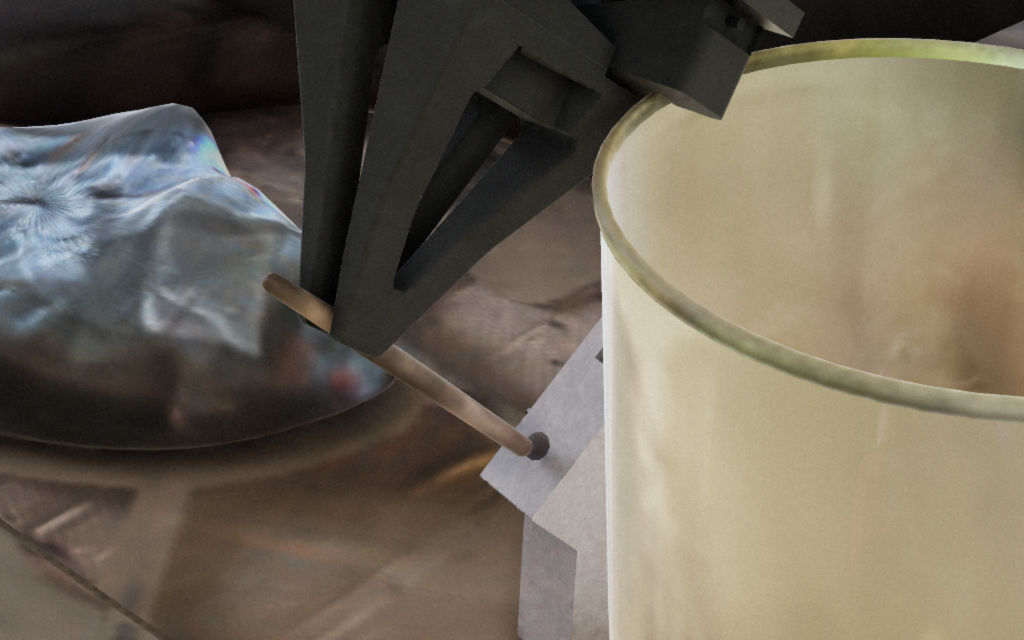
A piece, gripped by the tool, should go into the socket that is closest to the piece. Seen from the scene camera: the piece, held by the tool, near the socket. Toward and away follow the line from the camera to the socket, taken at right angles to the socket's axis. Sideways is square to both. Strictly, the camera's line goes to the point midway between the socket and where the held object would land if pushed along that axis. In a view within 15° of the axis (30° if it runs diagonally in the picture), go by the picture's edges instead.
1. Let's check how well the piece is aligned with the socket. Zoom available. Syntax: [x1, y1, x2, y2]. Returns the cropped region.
[450, 390, 570, 510]
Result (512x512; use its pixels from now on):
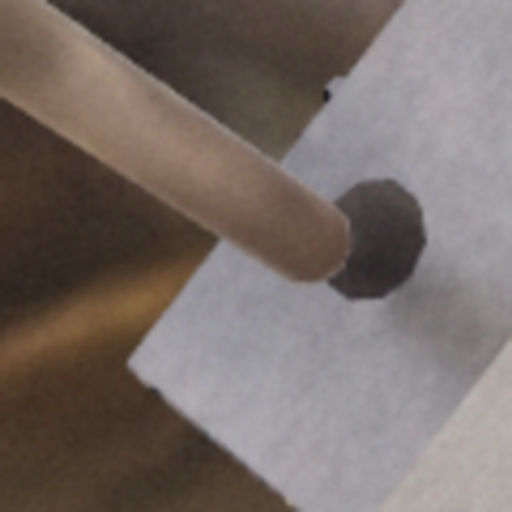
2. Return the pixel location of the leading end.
(329, 254)
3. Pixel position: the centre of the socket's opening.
(370, 240)
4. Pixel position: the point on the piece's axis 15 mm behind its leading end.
(184, 159)
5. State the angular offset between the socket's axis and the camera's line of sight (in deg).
37 degrees
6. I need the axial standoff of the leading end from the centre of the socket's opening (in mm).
2.5 mm
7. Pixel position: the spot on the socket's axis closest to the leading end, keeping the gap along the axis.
(347, 224)
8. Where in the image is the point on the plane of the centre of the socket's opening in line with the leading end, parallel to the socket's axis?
(352, 270)
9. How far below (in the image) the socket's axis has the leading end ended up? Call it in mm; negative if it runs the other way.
+1.9
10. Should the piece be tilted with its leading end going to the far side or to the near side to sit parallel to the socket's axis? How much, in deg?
0 degrees
